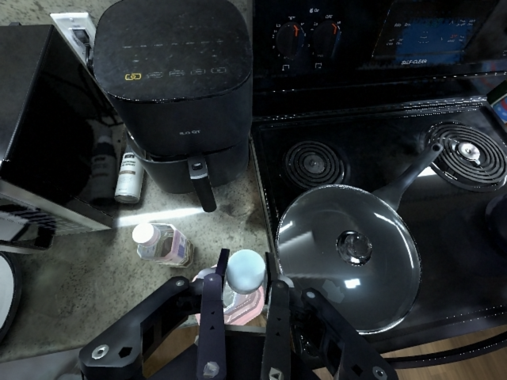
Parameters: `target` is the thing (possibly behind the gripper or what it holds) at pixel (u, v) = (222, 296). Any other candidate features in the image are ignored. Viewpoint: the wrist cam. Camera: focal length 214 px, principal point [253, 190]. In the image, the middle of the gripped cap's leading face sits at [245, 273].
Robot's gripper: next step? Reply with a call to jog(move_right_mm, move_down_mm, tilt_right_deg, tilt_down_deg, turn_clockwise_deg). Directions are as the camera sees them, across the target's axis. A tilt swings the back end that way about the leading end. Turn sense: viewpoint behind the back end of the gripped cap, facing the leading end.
jog(-20.8, 17.8, -1, 4, 0)
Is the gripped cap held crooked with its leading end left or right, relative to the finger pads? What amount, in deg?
0 degrees
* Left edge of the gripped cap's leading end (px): [225, 273]
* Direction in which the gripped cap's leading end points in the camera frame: [-0.07, 0.48, 0.88]
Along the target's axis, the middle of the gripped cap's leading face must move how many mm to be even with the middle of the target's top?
Hard to tell when looking along the axis: roughly 22 to 46 mm. A side view would settle it.
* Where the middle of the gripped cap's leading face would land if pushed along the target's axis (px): [244, 275]
